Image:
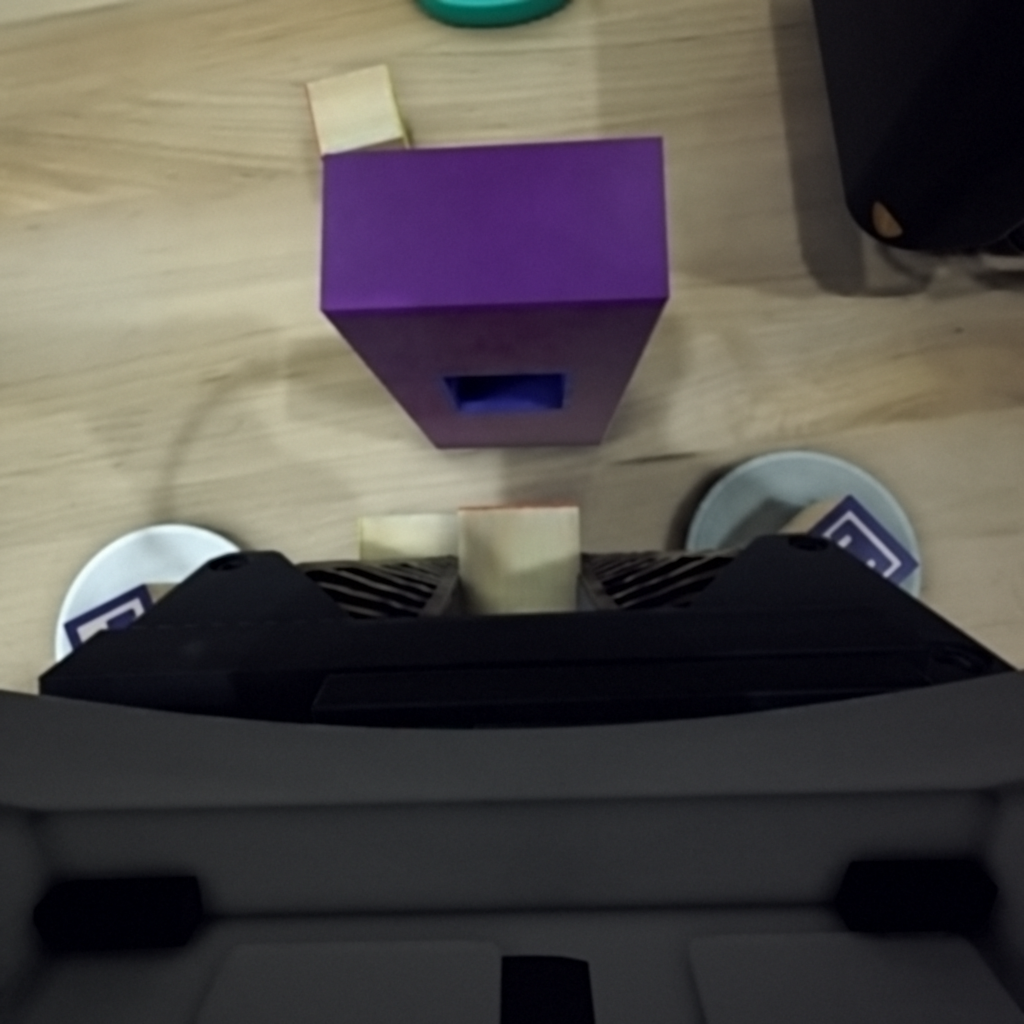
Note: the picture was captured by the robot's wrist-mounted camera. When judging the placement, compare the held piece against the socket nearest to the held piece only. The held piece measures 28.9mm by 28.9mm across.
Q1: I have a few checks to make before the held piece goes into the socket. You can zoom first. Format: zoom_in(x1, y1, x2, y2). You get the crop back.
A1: zoom_in(250, 360, 680, 790)
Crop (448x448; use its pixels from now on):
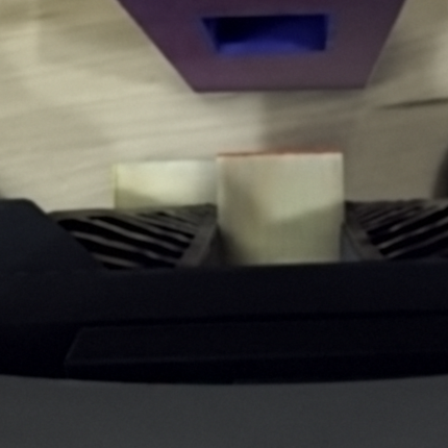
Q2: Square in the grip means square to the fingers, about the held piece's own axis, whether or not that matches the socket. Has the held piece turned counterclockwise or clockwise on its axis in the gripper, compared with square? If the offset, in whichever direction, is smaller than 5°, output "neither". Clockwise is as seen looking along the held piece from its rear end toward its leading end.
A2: neither
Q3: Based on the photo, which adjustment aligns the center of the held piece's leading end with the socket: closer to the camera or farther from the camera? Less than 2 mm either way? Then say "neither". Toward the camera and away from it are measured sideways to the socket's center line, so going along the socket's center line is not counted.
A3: Closer
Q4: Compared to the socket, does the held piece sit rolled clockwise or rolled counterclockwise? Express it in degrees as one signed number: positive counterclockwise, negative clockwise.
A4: -2
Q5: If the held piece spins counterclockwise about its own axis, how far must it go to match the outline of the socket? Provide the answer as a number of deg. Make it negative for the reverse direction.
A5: 2
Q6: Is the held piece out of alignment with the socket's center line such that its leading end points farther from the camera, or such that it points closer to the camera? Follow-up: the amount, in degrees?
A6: Closer, 1°
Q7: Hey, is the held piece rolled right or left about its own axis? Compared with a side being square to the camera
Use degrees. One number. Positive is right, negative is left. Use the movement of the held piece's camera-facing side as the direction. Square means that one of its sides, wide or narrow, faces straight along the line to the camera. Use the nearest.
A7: 0
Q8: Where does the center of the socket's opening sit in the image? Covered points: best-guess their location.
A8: (268, 35)
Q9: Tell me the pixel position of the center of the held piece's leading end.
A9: (279, 156)
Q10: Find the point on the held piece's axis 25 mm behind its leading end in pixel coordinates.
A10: (282, 256)
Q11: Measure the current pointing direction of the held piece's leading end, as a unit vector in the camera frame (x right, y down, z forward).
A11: [-0.03, -1.00, 0.09]
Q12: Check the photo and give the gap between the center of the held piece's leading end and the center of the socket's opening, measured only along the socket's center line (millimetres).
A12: 30.7 mm
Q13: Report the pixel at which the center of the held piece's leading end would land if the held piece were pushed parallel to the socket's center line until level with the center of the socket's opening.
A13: (277, 39)
